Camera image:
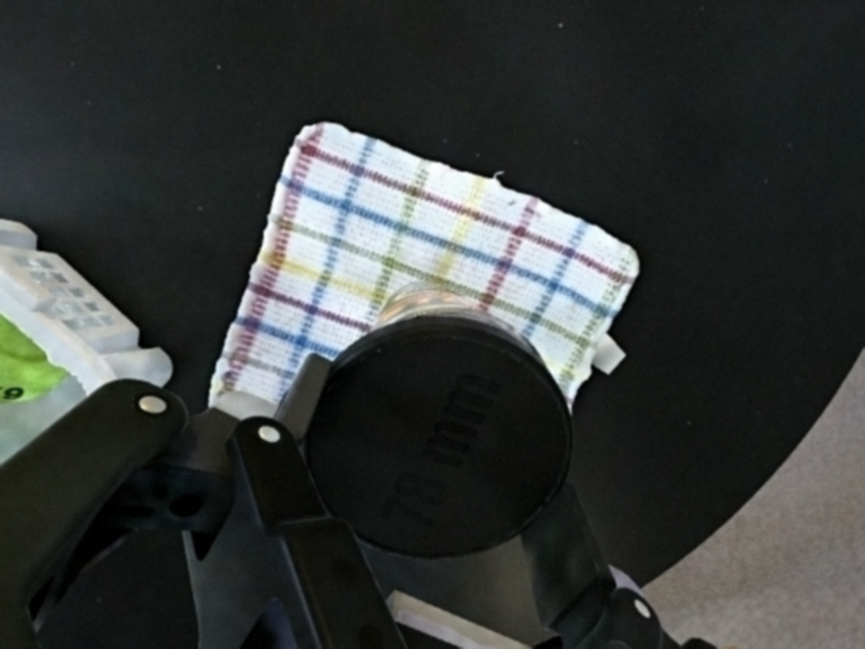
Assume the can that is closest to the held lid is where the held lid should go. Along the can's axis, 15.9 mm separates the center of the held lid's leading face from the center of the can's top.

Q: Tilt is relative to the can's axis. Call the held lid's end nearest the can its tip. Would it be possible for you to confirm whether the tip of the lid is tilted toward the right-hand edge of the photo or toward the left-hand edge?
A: It is tilted toward the right-hand edge.

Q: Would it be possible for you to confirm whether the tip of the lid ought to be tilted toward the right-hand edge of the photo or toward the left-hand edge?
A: It ought to be tilted toward the left-hand edge.

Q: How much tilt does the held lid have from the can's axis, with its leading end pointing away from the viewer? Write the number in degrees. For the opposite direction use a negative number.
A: -11.4

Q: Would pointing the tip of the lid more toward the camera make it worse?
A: Yes

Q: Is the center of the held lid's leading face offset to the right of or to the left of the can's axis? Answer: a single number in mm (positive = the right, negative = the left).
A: -5.0

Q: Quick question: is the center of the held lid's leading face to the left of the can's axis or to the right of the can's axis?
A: Left
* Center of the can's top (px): [448, 416]
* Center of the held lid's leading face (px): [436, 437]
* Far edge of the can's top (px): [469, 517]
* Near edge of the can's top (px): [425, 308]
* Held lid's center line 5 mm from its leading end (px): [437, 447]
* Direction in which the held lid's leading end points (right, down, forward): [-0.03, -0.34, 0.94]
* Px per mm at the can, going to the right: 2.9
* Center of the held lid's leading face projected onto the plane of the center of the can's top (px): [433, 420]
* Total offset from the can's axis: 5.0 mm
